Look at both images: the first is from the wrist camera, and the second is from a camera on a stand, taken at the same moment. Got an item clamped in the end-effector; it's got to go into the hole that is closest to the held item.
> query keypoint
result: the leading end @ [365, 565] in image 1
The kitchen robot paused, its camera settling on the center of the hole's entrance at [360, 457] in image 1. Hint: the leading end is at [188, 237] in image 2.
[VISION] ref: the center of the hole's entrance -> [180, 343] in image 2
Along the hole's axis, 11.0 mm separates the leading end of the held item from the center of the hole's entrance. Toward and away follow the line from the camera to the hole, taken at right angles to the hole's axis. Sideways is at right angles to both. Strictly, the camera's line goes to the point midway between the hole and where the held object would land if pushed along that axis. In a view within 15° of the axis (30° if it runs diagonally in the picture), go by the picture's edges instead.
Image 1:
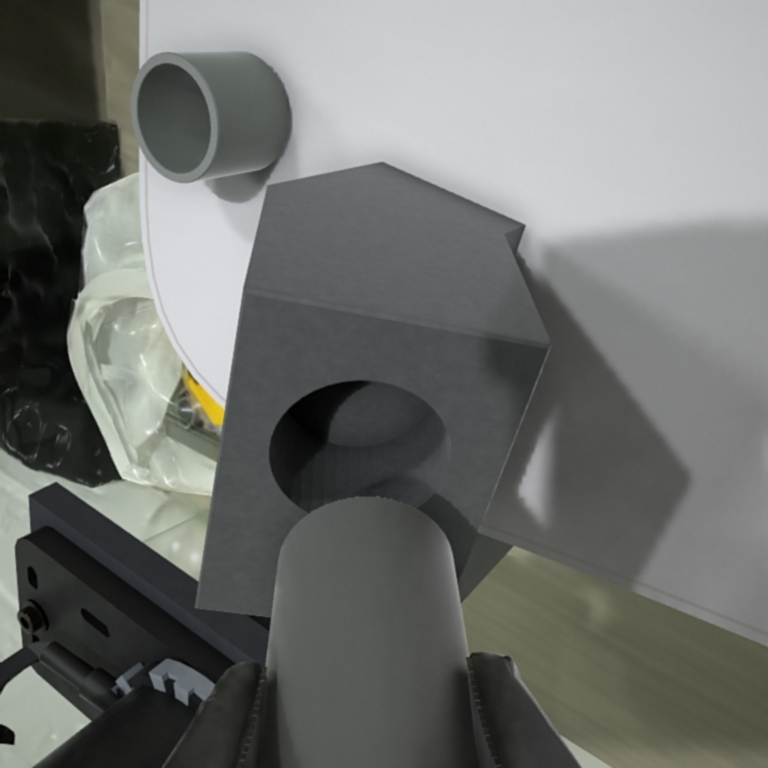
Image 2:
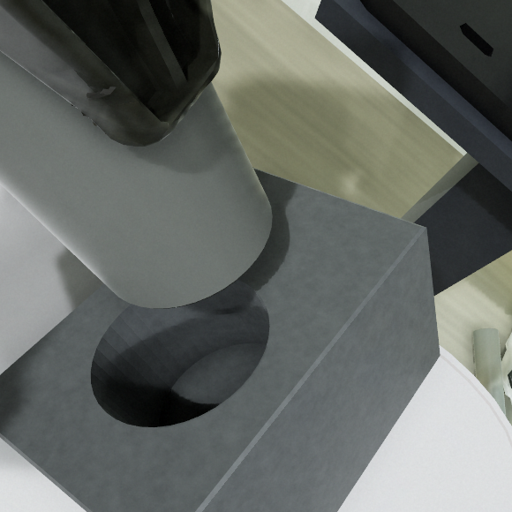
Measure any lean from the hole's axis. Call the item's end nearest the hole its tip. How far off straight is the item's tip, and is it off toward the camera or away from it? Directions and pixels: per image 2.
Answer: 2.7°, away from the camera
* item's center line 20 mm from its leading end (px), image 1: [368, 670]
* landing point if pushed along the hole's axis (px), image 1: [364, 515]
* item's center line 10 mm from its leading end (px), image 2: [153, 187]

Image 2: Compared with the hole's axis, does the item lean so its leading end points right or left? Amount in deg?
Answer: right, 3.5°

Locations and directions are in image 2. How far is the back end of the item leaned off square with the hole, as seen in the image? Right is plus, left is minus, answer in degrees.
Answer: -3.5°
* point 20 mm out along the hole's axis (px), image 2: [107, 253]

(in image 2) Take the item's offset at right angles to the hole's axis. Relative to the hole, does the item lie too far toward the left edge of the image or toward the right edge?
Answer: It lies too far toward the right edge.
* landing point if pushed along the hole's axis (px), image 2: [218, 284]

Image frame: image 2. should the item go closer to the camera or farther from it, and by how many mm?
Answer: closer to the camera, 7 mm

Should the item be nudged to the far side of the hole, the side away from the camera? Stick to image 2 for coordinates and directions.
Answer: No
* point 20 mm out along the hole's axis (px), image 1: [362, 550]

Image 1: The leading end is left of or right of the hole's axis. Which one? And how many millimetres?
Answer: 0 mm

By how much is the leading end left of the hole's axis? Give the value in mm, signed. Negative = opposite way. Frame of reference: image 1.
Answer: 0
